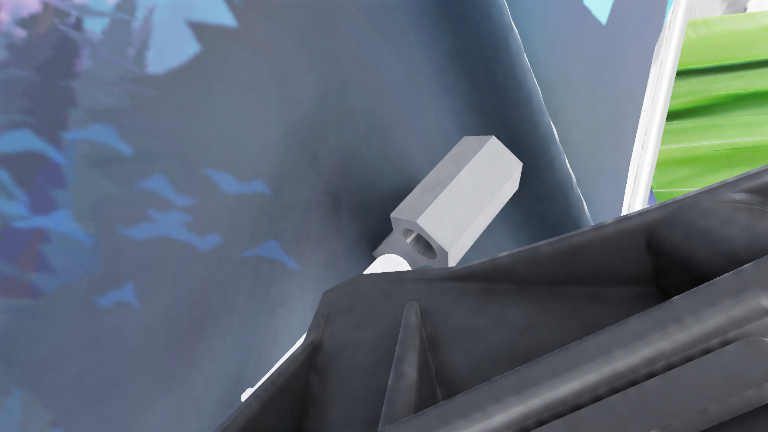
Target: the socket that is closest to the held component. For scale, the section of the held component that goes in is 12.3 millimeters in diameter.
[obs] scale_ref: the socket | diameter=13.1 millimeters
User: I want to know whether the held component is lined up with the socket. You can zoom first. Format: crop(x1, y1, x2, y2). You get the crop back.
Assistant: crop(350, 190, 450, 290)
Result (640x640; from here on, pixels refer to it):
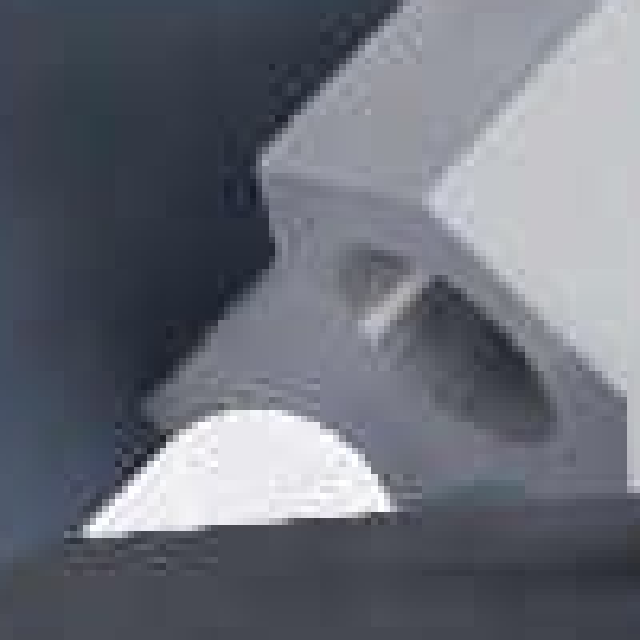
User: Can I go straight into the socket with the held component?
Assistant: Not yet. Tilt the held component's rear end 15° away from the viewer, pivoting on its leading end. Shift the held component 1 mm away from the viewer. Then slide it straight in.
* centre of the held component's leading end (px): (333, 469)
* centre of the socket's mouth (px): (444, 346)
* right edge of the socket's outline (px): (550, 439)
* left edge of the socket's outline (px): (339, 254)
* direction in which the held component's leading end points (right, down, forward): [0.59, -0.57, 0.58]
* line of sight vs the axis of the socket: 69°
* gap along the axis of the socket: 8 mm
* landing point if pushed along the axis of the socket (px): (448, 339)
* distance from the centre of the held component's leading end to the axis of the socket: 1 mm
